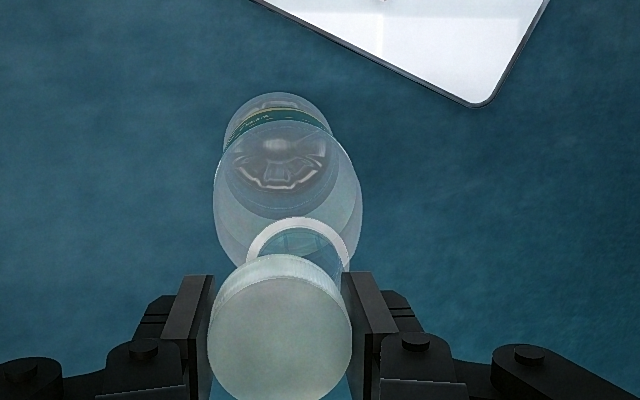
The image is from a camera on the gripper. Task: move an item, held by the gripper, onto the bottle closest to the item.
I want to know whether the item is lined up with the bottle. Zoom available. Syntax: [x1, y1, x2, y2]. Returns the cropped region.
[110, 120, 390, 400]
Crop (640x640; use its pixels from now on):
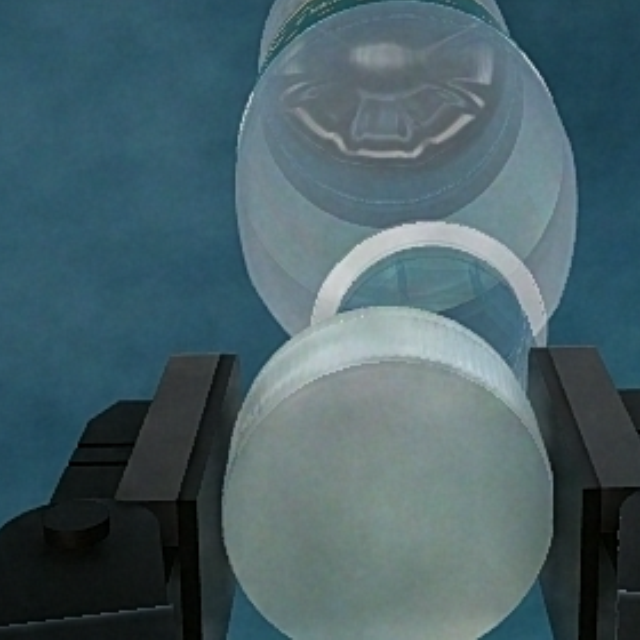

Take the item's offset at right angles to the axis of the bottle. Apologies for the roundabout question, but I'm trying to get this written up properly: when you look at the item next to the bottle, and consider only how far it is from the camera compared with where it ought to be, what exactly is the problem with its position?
It's too close to the camera
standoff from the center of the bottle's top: 24.0 mm
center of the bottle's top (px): (437, 387)
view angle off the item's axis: 23 degrees
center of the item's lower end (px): (385, 446)
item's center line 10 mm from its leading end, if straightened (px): (388, 491)
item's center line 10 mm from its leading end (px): (387, 487)
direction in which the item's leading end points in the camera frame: [-0.09, -0.23, 0.97]

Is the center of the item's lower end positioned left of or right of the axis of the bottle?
left

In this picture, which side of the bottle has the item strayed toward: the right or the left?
It has strayed toward the left.
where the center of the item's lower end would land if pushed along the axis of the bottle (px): (380, 358)

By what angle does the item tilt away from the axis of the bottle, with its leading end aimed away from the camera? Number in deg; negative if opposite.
2

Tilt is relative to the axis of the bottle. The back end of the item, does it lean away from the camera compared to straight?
No
